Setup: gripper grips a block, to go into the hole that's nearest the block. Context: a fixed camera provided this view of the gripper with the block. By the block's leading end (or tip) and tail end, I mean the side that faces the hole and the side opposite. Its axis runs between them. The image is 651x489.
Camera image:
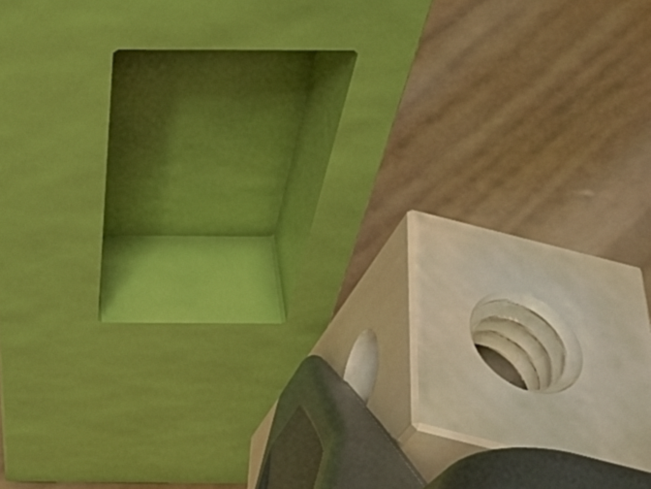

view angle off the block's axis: 57 degrees
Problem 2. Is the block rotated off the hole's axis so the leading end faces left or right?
right
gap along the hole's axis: 22 mm
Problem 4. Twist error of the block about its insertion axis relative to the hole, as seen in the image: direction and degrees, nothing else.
clockwise 11°
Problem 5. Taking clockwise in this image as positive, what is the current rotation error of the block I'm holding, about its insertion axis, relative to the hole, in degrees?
+11°
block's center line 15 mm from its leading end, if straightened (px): (441, 460)
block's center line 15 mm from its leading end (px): (422, 458)
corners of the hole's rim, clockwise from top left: (113, 49), (358, 50), (285, 323), (97, 322)
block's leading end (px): (420, 362)
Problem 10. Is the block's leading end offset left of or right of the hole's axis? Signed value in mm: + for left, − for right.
-25
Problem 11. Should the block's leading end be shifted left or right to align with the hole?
left
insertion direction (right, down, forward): [0.01, -0.77, 0.63]
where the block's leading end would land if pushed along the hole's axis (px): (393, 235)
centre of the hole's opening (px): (210, 204)
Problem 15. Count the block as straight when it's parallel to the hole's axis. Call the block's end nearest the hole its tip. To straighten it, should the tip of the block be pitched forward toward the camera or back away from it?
The tip should be pitched forward toward the camera.
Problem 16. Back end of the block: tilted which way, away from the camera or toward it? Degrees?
Toward the camera, 3°
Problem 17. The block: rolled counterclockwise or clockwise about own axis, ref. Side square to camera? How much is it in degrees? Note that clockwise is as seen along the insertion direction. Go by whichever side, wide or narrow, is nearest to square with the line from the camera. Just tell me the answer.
clockwise, 24 degrees
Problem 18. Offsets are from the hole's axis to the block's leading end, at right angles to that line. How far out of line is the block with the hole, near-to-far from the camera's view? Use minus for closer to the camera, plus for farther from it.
+14 mm
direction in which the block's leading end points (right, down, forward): [0.17, -0.76, 0.63]
